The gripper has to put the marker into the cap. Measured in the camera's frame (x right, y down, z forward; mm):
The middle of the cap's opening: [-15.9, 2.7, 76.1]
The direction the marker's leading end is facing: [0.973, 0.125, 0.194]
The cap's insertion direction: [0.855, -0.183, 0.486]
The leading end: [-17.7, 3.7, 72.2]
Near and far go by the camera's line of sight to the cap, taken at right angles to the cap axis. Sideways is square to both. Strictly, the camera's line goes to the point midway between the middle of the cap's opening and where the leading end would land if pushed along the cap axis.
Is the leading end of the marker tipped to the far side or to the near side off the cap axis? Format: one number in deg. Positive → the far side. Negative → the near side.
-17.3
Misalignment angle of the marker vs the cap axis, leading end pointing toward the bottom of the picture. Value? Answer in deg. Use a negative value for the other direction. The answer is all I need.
19.0
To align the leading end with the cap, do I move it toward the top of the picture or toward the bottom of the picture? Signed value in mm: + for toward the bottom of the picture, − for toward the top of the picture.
-1
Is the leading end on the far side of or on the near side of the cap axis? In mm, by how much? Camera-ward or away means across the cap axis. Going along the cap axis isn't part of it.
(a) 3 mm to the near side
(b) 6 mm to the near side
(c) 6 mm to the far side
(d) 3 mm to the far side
a
